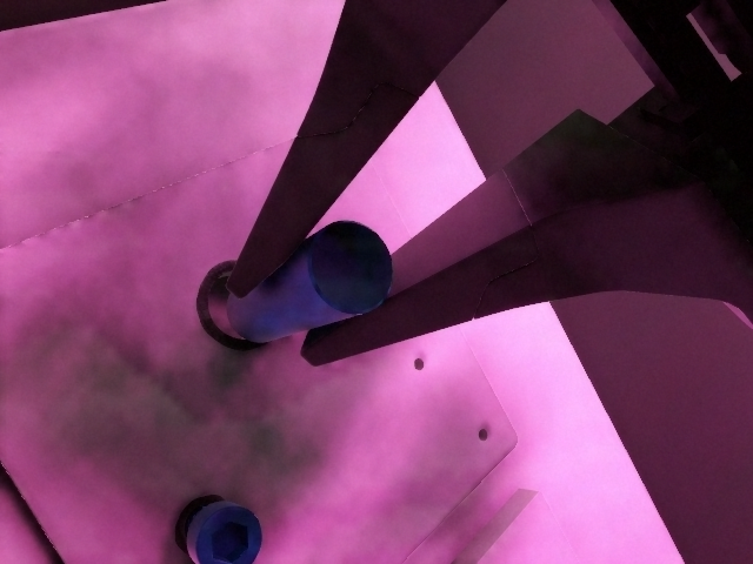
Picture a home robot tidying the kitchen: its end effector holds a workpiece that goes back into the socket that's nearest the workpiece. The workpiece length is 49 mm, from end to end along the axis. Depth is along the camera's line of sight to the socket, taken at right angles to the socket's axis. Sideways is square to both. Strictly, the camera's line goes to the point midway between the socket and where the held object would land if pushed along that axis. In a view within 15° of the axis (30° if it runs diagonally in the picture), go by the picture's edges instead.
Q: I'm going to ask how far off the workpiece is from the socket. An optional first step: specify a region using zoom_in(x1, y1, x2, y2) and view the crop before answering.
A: zoom_in(140, 180, 390, 430)
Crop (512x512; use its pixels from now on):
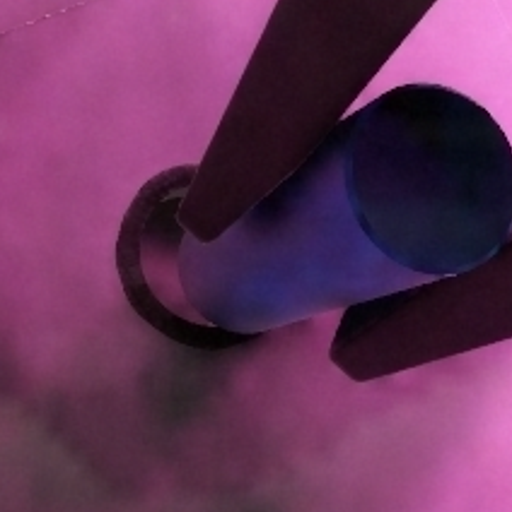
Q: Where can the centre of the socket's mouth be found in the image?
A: [213, 253]
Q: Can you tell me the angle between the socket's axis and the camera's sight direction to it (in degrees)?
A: 20.5°
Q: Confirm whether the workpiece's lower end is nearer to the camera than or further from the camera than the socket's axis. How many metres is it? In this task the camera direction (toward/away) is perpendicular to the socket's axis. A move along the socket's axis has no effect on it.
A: further, 0.002 m
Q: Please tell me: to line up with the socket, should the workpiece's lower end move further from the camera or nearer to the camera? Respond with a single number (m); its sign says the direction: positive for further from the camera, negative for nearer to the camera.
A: -0.002
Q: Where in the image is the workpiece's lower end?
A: [244, 265]
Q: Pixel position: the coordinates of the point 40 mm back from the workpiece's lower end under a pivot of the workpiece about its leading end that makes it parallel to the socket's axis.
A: [398, 193]
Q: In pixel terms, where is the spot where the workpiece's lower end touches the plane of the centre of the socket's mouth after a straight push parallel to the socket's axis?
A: [239, 267]
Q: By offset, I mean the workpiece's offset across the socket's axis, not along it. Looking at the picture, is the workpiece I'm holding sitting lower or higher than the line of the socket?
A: lower
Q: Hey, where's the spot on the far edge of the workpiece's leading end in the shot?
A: [301, 236]
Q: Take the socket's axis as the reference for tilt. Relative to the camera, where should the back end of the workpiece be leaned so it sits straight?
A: Away from the camera
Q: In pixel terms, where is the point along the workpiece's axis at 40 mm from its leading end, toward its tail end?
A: [389, 199]
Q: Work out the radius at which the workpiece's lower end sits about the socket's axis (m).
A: 0.004 m
